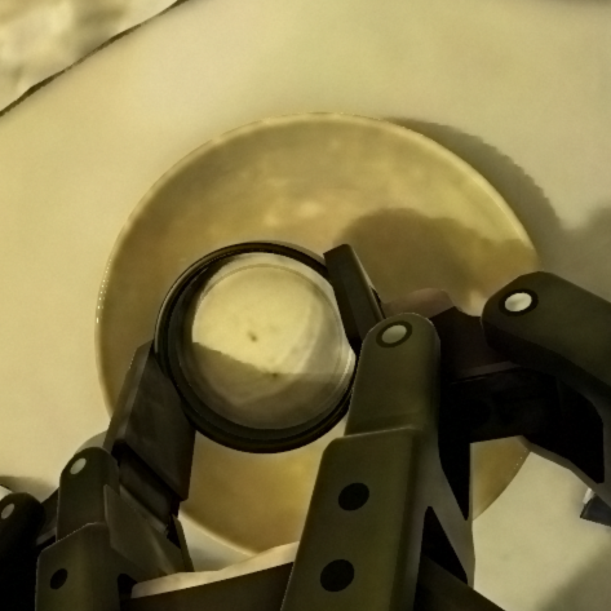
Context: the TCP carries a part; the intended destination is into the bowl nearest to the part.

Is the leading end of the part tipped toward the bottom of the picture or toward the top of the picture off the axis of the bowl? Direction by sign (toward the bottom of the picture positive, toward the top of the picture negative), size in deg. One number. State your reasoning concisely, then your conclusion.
Leading end at (265, 340)
10 mm back along its center line: (257, 351)
If it were straight, that would be at (255, 348)
The difference has a component of 2.9 px toward the bottom of the picture
At about 4.25 px/mm, that's 2.9 / 4.25 = 0.7 mm
Its back end leans asin(0.7 / 10) = 4° that way, so its leading end points toward the top of the picture
So: -4

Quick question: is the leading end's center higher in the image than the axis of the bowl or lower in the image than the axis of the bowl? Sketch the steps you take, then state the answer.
Leading end at (265, 340), bowl at (311, 364)
Gap along the axis ≈ 20.2 mm
Pushed straight in, it lands at (282, 327)
Its miss has a component of 35.5 px toward the top of the picture
Scale that way ≈ 3.41 px/mm
Offset = 35.5 / 3.41 = 10.4 mm
So: Higher
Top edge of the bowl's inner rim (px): (312, 120)
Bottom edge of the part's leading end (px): (266, 432)
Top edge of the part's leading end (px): (264, 238)
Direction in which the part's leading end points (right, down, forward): [0.18, -0.19, 0.96]
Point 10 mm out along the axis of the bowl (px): (305, 372)
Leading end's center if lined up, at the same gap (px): (299, 382)
